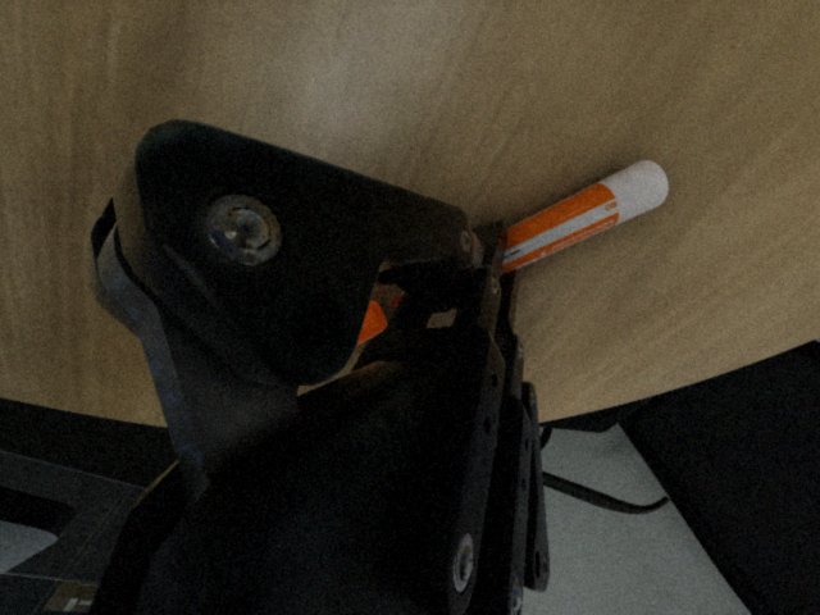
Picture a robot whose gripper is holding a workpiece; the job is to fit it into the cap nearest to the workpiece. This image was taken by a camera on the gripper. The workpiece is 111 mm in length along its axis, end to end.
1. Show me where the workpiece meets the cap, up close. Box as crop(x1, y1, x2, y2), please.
crop(330, 250, 460, 380)
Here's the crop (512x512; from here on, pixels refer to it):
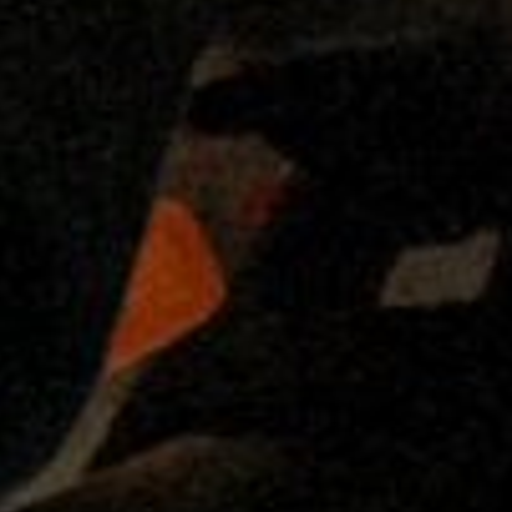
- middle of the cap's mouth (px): (193, 253)
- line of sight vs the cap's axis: 73 degrees
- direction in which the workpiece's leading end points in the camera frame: [-0.89, 0.42, 0.19]
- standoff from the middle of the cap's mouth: 9 mm
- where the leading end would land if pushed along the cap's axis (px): (182, 243)
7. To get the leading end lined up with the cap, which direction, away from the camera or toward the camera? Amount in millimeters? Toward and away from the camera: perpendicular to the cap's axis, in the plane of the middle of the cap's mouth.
away, 2 mm
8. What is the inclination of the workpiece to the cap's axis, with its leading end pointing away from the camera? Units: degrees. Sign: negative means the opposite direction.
1
